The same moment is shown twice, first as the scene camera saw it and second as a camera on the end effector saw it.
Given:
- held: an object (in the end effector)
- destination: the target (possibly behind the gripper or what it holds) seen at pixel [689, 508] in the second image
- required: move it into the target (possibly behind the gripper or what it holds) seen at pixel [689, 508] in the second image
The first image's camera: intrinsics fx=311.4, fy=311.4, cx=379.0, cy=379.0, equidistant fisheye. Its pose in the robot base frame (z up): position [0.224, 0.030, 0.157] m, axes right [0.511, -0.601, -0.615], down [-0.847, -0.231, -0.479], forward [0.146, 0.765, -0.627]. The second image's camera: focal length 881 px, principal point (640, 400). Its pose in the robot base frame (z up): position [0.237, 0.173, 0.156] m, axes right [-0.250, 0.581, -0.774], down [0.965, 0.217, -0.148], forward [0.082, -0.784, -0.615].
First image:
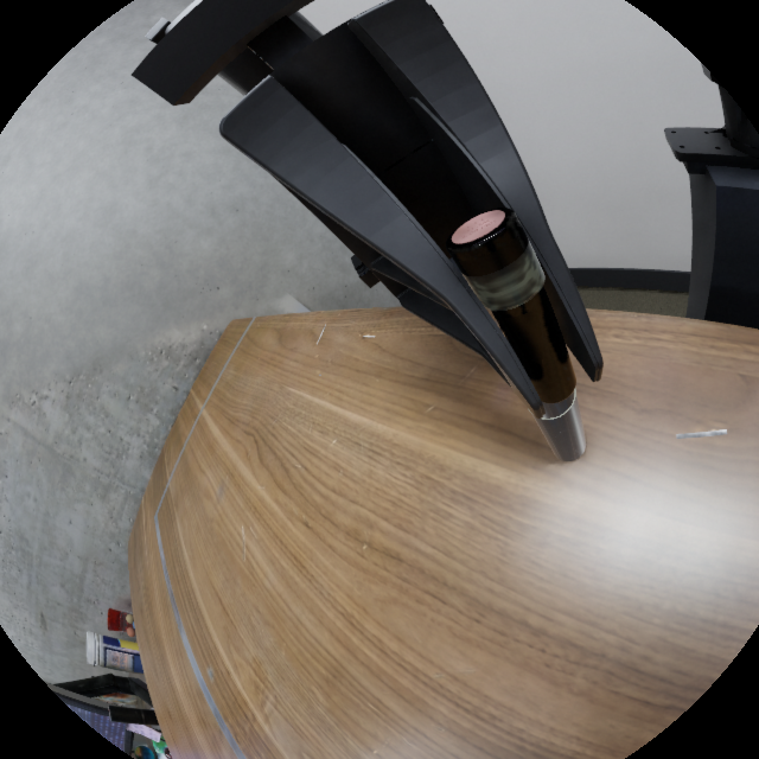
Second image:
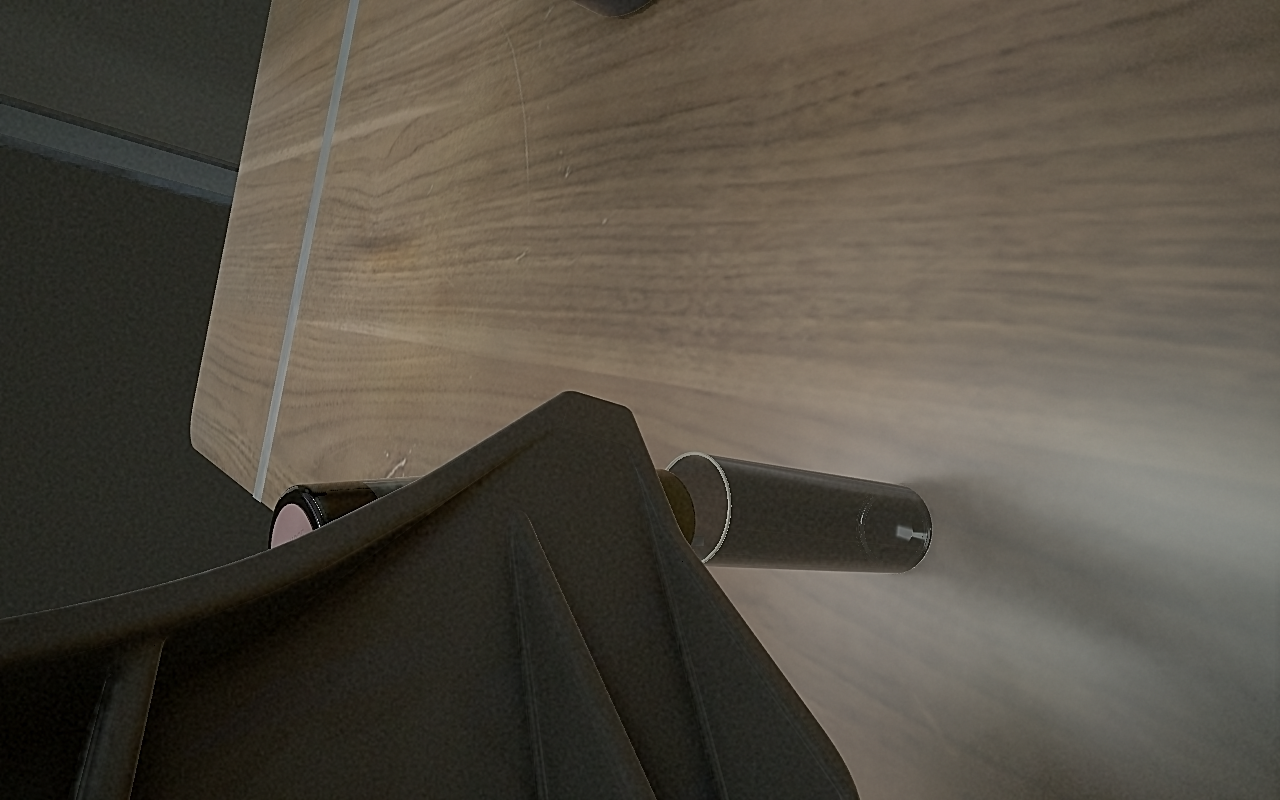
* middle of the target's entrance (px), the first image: (550, 394)
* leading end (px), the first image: (554, 384)
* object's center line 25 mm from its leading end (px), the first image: (533, 332)
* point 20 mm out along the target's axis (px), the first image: (537, 364)
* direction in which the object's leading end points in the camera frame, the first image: [0.61, 0.61, 0.51]
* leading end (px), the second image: (662, 516)
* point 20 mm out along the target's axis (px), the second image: (591, 499)
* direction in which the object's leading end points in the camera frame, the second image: [0.73, 0.00, 0.68]
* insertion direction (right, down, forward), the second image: [0.77, 0.15, 0.62]
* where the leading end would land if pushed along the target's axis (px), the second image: (679, 518)
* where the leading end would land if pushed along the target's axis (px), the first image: (556, 389)
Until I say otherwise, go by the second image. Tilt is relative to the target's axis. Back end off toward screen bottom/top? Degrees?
Toward screen bottom, 9°
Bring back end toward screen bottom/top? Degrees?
Toward screen top, 9°
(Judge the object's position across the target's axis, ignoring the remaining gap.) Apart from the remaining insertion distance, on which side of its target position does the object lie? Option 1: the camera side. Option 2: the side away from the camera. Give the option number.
2
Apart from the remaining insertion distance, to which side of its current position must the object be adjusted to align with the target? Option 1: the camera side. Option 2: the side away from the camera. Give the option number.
1
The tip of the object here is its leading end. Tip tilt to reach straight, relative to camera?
4° toward the camera.
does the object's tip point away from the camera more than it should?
yes
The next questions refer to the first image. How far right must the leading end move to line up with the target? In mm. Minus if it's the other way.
-2.8
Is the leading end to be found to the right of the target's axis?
yes
